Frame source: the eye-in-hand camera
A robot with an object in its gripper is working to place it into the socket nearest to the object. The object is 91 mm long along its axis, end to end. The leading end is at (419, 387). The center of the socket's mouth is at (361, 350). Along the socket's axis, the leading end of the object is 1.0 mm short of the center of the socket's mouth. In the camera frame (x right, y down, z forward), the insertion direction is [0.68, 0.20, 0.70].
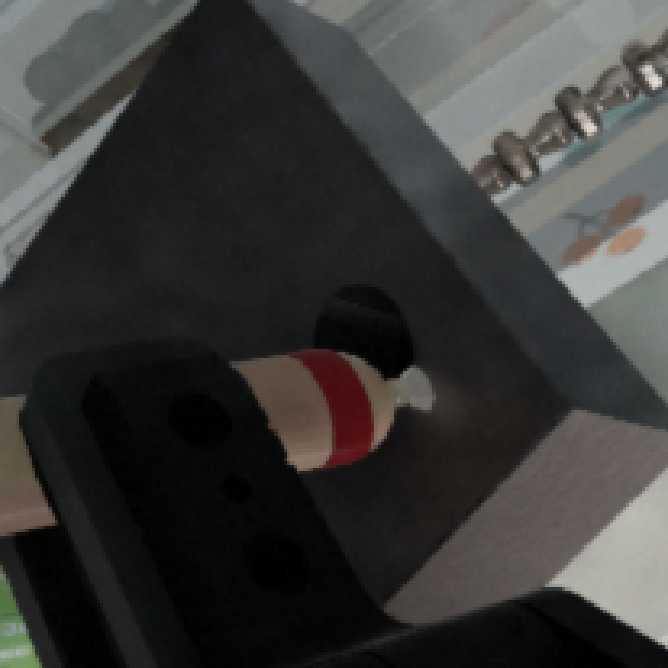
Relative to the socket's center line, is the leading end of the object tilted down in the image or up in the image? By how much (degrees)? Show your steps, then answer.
Leading end at (419, 387)
50 mm back along its center line: (51, 455)
If it were straight, that would be at (107, 314)
The difference has a component of 155.4 px down in the image
At about 9.9 px/mm, that's 155.4 / 9.9 = 15.7 mm
Its back end leans asin(15.7 / 50) = 18° that way, so its leading end points up in the image
Answer: 18° up

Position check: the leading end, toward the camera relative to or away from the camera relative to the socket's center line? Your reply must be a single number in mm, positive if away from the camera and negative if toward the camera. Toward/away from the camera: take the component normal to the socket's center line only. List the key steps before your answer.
Leading end at (419, 387), socket at (361, 350)
Gap along the axis ≈ 1.0 mm
Pushed straight in, it lands at (424, 388)
Its miss has a component of 70.1 px toward the camera
Scale that way ≈ 5.91 px/mm
Offset = 70.1 / 5.91 = 11.9 mm
Answer: -11.9

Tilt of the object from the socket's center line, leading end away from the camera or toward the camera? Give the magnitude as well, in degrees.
9° toward
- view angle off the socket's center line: 42°
